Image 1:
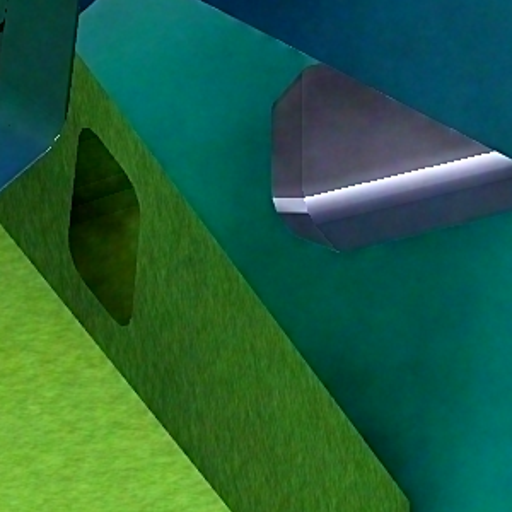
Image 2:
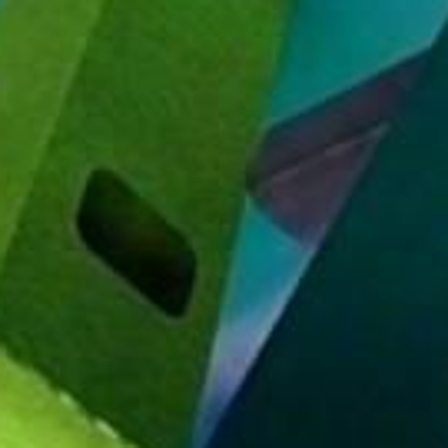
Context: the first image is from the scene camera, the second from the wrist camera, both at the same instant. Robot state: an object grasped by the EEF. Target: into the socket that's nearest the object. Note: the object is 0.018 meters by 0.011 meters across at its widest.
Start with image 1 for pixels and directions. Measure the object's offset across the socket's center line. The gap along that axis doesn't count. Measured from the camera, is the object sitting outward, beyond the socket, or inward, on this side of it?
Inward

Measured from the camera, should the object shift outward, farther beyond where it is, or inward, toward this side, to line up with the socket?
Outward

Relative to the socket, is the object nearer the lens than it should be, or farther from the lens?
Nearer

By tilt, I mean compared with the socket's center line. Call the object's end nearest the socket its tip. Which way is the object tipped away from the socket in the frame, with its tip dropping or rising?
rising

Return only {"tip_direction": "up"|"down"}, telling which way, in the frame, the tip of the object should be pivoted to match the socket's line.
{"tip_direction": "down"}

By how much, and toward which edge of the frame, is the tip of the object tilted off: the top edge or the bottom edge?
3° toward the top edge

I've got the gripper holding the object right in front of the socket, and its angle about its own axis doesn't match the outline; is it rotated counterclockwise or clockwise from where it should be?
It's rotated 10° counterclockwise from where it should be.

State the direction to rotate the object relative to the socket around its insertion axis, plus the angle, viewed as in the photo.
clockwise, 10°
